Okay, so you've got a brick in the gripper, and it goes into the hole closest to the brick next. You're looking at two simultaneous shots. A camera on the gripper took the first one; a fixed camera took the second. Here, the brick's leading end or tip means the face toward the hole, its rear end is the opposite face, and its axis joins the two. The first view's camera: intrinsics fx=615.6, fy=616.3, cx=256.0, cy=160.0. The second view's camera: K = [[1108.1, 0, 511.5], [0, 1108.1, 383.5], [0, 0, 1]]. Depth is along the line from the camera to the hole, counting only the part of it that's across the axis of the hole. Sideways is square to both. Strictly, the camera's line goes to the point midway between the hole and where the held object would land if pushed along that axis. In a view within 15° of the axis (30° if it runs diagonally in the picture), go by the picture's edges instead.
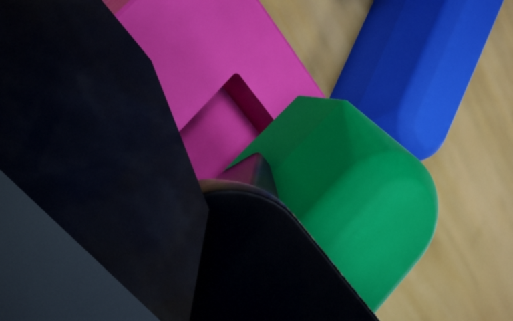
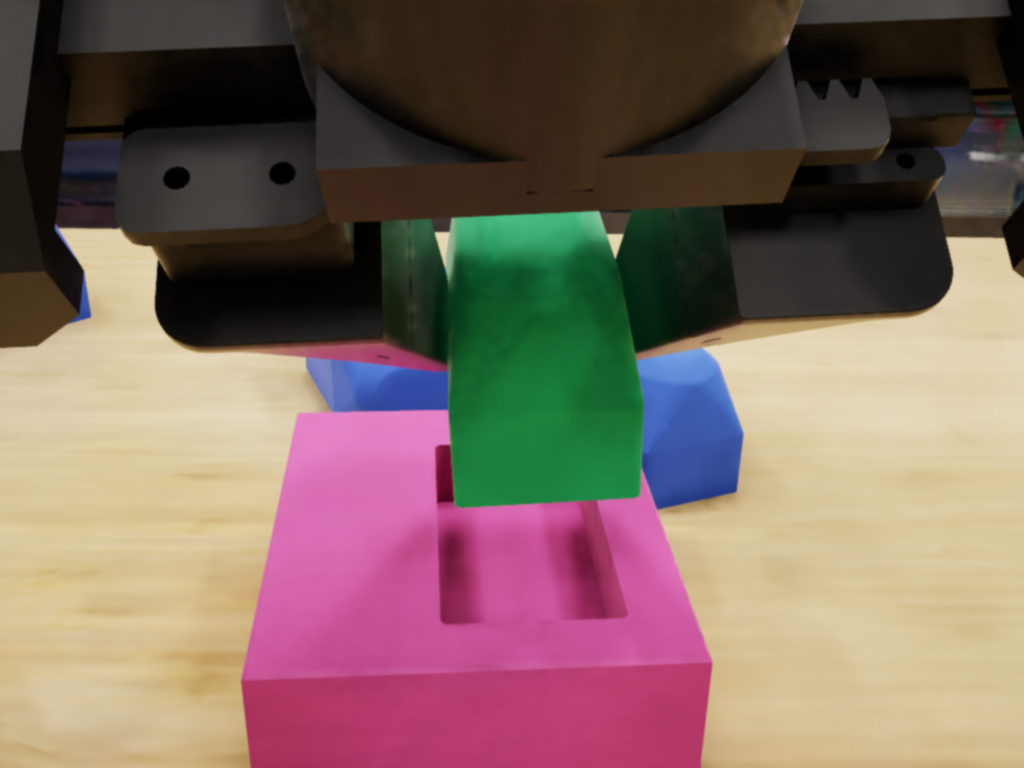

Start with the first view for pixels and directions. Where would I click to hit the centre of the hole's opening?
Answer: (195, 198)
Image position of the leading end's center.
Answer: (247, 232)
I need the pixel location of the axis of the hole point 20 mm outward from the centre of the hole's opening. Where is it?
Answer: (232, 212)
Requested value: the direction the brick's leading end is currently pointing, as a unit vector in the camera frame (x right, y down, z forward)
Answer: [-0.46, -0.15, 0.88]
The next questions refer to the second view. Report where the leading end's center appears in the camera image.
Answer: (534, 404)
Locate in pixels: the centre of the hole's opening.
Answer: (519, 520)
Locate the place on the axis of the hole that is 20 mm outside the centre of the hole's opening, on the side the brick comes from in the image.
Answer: (521, 435)
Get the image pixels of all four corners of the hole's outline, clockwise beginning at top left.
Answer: (434, 445), (580, 441), (629, 617), (440, 624)
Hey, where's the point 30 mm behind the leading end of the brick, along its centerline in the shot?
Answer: (531, 262)
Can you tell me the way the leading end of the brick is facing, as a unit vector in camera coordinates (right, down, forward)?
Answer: [0.03, 0.86, 0.51]
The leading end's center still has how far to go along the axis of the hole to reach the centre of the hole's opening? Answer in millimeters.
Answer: 28.1 mm
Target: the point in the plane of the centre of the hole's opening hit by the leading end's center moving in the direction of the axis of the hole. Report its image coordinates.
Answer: (530, 527)
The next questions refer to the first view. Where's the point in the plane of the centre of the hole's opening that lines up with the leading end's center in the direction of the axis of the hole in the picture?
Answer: (193, 210)
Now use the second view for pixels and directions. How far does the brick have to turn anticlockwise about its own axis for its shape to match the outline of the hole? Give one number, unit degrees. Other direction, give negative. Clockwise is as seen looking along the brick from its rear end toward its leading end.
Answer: 1
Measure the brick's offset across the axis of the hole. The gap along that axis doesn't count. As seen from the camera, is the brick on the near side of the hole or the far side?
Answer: near
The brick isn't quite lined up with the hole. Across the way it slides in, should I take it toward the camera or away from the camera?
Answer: away
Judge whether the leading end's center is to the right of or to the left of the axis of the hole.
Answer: right
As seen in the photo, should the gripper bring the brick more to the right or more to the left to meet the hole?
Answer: It should bring it more to the left.
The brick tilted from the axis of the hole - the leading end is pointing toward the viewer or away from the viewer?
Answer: away
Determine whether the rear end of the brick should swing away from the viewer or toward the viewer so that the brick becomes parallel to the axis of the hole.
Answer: away
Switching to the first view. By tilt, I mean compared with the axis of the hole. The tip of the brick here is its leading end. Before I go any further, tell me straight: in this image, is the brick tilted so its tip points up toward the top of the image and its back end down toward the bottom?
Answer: Yes
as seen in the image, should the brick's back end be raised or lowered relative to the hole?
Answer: it should be raised.
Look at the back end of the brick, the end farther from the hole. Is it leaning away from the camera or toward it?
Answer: Toward it
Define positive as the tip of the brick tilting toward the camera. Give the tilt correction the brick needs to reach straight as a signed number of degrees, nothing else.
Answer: 4
